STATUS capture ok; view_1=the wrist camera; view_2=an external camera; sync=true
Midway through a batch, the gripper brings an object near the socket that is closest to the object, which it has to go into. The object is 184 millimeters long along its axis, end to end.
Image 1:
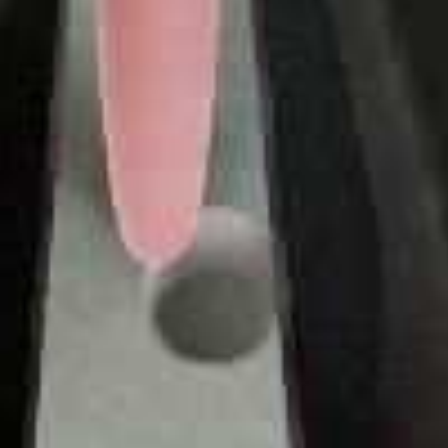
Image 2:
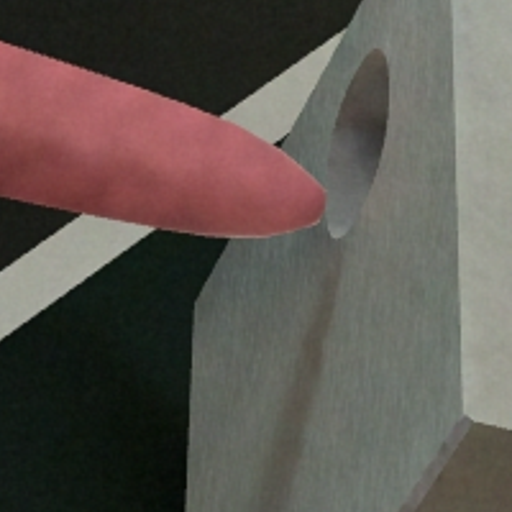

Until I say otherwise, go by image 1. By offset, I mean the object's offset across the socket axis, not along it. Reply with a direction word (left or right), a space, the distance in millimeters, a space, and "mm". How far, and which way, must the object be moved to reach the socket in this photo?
right 5.9 mm
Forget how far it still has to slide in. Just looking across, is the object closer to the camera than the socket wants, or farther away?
farther away
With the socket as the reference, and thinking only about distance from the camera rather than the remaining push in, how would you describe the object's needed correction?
Closer to the camera
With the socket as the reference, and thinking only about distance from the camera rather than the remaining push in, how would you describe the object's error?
Further from the camera than the target
